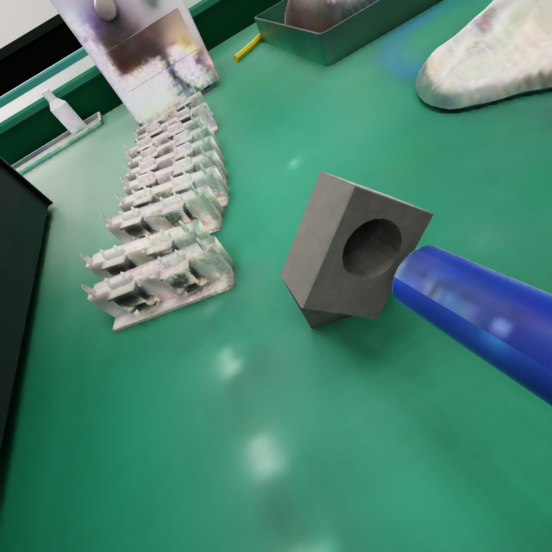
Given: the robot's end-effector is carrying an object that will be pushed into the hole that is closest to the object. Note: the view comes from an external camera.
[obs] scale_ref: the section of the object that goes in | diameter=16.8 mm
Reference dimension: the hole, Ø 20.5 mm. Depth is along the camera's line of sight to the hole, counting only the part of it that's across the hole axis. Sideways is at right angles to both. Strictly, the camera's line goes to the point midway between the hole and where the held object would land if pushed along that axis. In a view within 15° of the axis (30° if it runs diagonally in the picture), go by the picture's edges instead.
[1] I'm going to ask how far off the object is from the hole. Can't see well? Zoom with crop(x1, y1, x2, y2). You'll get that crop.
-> crop(252, 100, 552, 400)
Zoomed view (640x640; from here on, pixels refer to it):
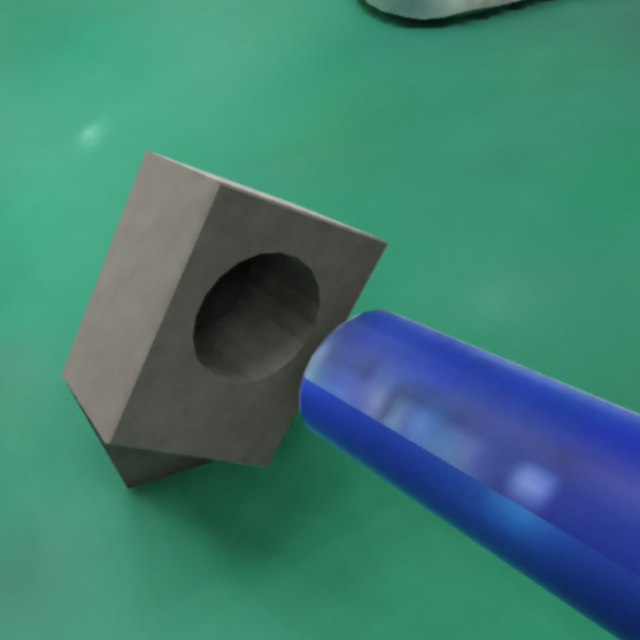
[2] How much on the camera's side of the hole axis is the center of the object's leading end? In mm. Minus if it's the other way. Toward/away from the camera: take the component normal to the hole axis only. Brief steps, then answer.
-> Leading end at (344, 369), hole at (257, 321)
Gap along the axis ≈ 19.4 mm
Pushed straight in, it lands at (256, 309)
Its miss has a component of 8.3 px nearer to the camera
Scale that way ≈ 5.3 px/mm
Offset = 8.3 / 5.3 = 1.6 mm
=> 1.6
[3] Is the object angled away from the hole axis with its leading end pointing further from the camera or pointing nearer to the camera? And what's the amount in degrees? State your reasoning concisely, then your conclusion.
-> If it were straight, the object would be seen about 49° from end-on
It's seen about 60° from end-on
Its back end leans 60 - 49 = 11° further from the camera, so its leading end points nearer to the camera
=> 11 deg nearer
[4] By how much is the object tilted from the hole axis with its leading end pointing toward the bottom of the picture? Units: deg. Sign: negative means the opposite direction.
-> 6
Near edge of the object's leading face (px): (312, 345)
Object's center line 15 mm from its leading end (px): (463, 434)
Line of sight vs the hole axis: 41 deg
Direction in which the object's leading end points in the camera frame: [-0.47, -0.44, 0.76]
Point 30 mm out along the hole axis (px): (409, 429)
